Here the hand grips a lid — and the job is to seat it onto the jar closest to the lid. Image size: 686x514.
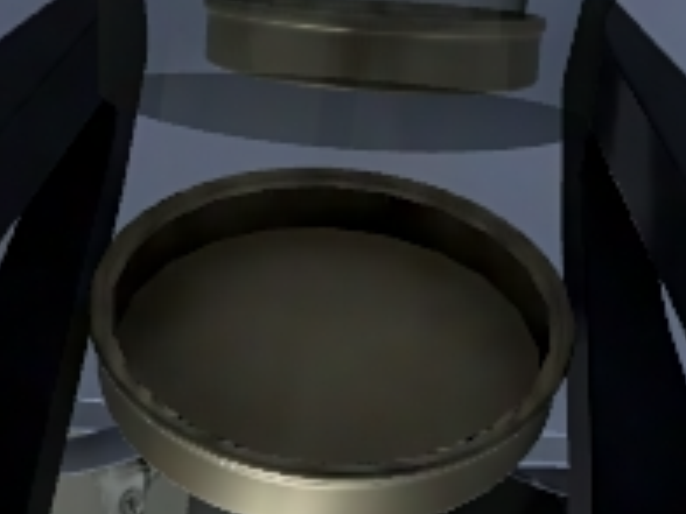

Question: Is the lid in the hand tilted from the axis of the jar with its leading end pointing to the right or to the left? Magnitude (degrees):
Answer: Right, 0.4°

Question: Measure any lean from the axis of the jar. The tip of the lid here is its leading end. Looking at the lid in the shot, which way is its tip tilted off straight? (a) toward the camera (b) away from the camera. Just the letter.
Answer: a

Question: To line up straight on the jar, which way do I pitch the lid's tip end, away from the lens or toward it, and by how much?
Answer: Away from the lens, 21.7°

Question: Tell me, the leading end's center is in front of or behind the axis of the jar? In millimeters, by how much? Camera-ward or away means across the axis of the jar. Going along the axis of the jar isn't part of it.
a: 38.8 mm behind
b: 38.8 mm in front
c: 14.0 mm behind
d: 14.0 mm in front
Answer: c

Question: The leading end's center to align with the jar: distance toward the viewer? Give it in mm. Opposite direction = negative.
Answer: 14.0
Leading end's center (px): (333, 294)
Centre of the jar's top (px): (344, 106)
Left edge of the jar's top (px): (101, 82)
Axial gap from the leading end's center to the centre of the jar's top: 21.2 mm
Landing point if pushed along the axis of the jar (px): (350, 86)
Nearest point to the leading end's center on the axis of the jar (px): (325, 341)
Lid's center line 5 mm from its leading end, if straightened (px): (329, 340)
